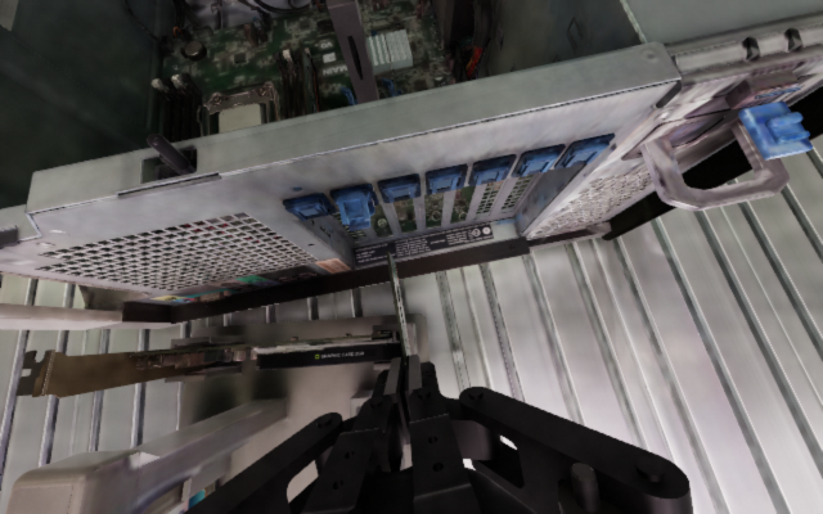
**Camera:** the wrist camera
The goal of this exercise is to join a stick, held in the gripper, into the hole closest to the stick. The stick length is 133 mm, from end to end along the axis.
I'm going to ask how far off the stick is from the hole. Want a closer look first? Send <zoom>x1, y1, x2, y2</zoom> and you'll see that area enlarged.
<zoom>120, 0, 580, 460</zoom>
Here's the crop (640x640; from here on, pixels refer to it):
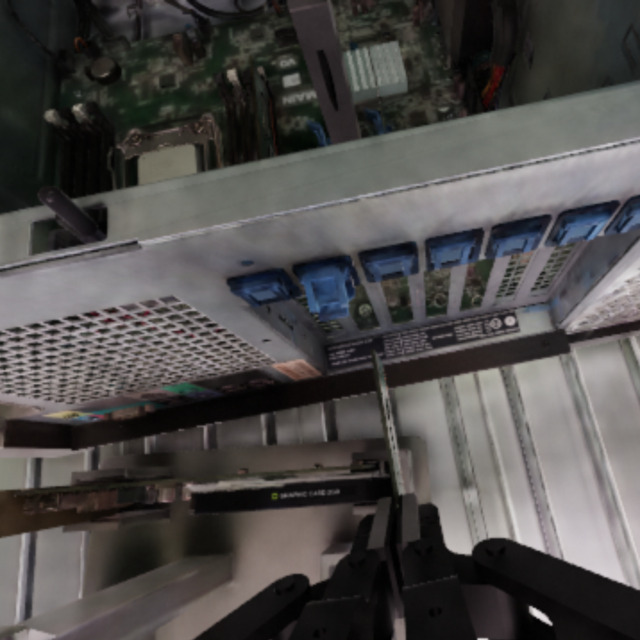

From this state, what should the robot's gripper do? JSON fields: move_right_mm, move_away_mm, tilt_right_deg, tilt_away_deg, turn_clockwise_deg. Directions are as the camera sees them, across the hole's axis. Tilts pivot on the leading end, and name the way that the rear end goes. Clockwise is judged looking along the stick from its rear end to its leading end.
{"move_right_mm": -0.3, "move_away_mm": -19.3, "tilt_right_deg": 0, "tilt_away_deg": -1, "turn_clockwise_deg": 0}

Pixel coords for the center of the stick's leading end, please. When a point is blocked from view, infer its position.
[377, 357]

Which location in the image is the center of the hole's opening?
[329, 83]

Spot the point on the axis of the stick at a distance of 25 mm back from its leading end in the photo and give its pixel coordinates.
[386, 413]

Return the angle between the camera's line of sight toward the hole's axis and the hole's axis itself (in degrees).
39°

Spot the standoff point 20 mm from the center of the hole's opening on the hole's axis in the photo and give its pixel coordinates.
[334, 115]

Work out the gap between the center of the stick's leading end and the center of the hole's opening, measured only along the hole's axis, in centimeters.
13.36 cm

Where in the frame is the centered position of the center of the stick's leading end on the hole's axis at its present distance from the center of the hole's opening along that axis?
[374, 343]

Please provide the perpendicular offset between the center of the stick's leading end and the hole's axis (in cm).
1.94 cm
